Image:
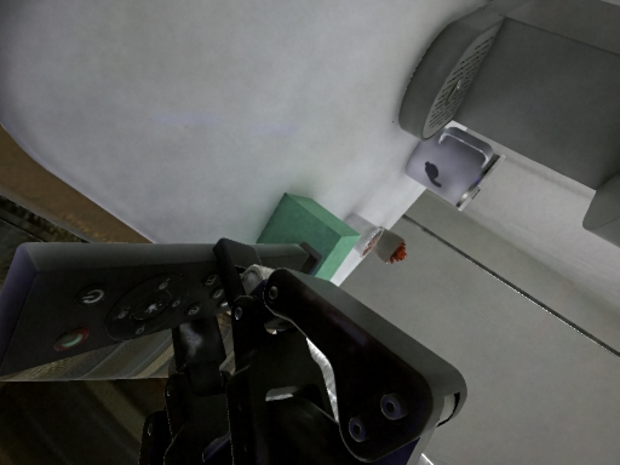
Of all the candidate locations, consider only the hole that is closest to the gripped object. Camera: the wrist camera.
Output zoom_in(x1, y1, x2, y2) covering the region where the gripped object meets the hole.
zoom_in(60, 130, 330, 400)
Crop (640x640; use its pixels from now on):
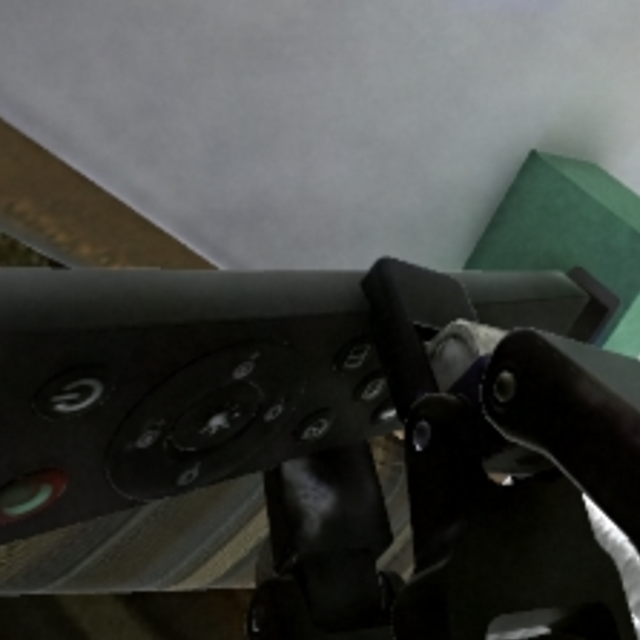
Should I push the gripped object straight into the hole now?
No. Tilt the gripped object's tail end 2.9° down in the image, pivoting on its leading end. Move the gripped object 4.8 mm down in the image and 2.3 mm towards the camera. Then slide it straight in.
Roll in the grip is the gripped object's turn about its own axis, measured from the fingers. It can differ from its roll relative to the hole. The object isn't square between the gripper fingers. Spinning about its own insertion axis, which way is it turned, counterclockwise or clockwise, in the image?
counterclockwise
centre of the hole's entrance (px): [556, 342]
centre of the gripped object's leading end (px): [543, 329]
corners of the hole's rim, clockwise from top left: [569, 274], [610, 309], [543, 408], [506, 372]
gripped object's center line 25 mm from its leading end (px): [497, 336]
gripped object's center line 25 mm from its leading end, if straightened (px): [497, 341]
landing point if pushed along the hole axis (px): [546, 329]
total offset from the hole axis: 5.3 mm
